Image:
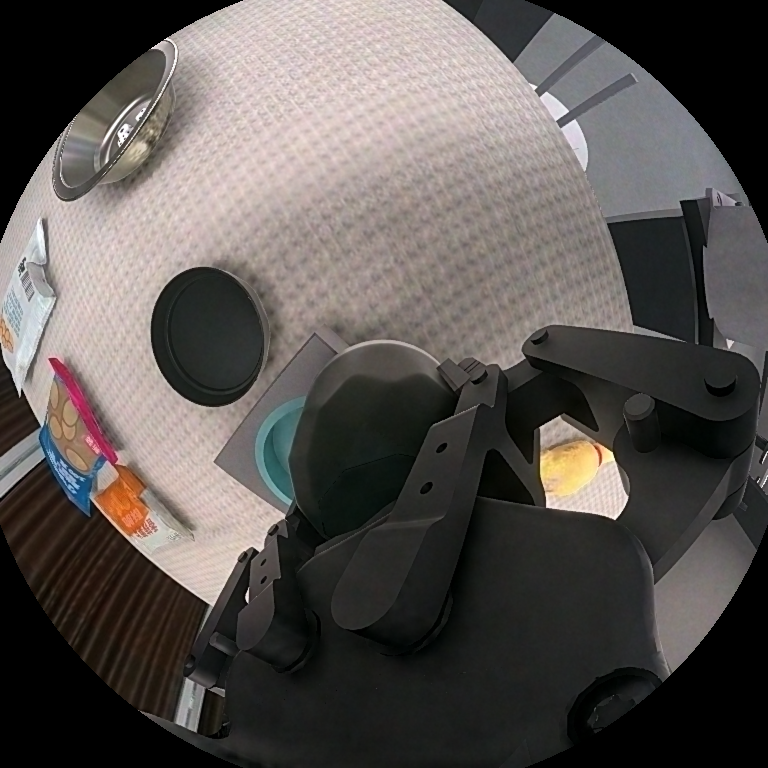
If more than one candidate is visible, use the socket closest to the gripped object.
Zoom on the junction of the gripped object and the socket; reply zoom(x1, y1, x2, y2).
zoom(210, 150, 670, 610)
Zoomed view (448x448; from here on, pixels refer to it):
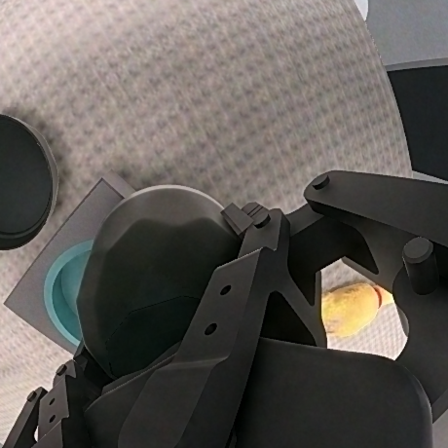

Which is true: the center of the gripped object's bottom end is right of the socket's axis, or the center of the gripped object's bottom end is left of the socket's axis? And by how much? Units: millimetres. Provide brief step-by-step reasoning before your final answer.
Leading end at (168,259), socket at (115,308)
Gap along the axis ≈ 3.8 mm
Pushed straight in, it lands at (167,255)
Its miss has a component of 47.1 px right
Scale that way ≈ 1.83 px/mm
Offset = 47.1 / 1.83 = 25.7 mm
Final answer: Right, 25.7 mm

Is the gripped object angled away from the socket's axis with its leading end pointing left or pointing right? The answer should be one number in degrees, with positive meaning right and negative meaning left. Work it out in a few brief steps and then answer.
Leading end at (168,259)
50 mm back along its center line: (176,324)
If it were straight, that would be at (174,323)
The difference has a component of 2.7 px right
At about 2.84 px/mm, that's 2.7 / 2.84 = 1.0 mm
Its back end leans asin(1.0 / 50) = 1° that way, so its leading end points left
Final answer: -1

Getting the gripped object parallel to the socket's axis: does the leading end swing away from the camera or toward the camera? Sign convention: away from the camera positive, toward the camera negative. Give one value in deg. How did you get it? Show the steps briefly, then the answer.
Leading end at (168,259)
50 mm back along its center line: (176,324)
If it were straight, that would be at (174,323)
The difference has a component of 1.3 px away from the camera
At about 2.17 px/mm, that's 1.3 / 2.17 = 0.6 mm
Its back end leans asin(0.6 / 50) = 1° that way, so its leading end points toward the camera
Final answer: 1

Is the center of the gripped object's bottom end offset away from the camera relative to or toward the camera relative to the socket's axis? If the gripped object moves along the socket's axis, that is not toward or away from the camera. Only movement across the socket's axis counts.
Toward
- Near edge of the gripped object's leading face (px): (178,185)
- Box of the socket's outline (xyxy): [52, 247, 182, 354]
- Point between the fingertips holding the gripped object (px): (172,277)
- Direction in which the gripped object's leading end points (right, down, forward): [-0.06, -0.36, 0.93]
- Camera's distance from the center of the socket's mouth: 16.2 cm
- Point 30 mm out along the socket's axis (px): (108,344)
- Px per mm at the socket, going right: 1.7
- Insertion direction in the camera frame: [-0.04, -0.35, 0.94]
